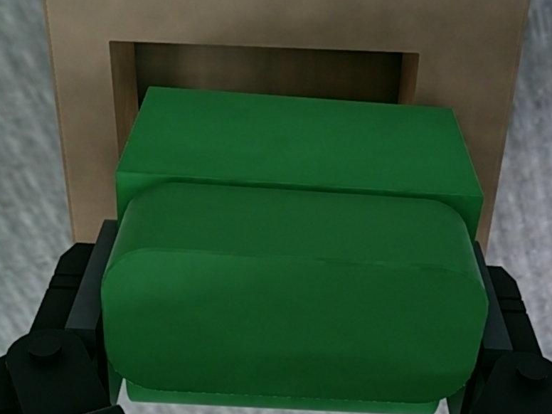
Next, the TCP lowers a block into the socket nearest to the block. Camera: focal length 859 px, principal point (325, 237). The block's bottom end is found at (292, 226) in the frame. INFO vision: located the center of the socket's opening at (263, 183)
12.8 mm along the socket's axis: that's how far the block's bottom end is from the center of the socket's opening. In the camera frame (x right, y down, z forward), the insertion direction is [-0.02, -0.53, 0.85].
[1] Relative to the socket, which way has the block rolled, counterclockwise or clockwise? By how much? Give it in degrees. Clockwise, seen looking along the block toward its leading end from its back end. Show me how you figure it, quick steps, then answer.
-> Across its leading end, its midline runs from (151, 217) to (430, 235)
Matched to the socket, that would run from (151, 222) to (430, 231)
So it's rolled about 2° clockwise
So: clockwise, 2 deg
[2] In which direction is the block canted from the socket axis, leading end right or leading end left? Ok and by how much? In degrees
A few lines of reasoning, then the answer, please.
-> Leading end at (292, 226)
50 mm back along its center line: (289, 376)
If it were straight, that would be at (289, 374)
The difference has a component of 0.3 px right
At about 5.7 px/mm, that's 0.3 / 5.7 = 0.1 mm
Its back end leans asin(0.1 / 50) = 0° that way
So: 0 deg
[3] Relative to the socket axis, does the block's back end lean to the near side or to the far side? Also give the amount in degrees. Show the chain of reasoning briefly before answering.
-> Leading end at (292, 226)
50 mm back along its center line: (289, 376)
If it were straight, that would be at (289, 374)
The difference has a component of 2.4 px to the far side
At about 4.36 px/mm, that's 2.4 / 4.36 = 0.6 mm
Its back end leans asin(0.6 / 50) = 1° that way, so its leading end points to the near side
So: far side, 1 deg
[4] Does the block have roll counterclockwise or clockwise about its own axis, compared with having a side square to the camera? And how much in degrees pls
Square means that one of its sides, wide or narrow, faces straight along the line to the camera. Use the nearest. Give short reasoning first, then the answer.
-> Across its leading end, its midline runs from (151, 217) to (430, 235)
Square to the camera, that would run from (151, 223) to (431, 229)
So it's rolled about 3° clockwise
So: clockwise, 3 deg
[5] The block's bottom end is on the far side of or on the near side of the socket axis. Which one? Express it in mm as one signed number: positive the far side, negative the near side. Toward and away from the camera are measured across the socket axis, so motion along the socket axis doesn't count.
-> +3.7
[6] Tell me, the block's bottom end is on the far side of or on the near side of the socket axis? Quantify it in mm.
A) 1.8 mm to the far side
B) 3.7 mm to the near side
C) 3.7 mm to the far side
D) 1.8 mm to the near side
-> C
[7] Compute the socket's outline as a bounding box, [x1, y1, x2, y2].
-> [108, 40, 419, 301]
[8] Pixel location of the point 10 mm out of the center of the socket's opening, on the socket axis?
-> (261, 204)
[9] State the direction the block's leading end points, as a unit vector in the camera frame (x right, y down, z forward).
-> [-0.02, -0.54, 0.84]
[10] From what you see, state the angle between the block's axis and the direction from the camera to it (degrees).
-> 32 deg
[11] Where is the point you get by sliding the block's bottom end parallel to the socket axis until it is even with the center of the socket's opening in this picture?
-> (293, 198)
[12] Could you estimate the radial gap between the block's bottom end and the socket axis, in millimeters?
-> 8.0 mm
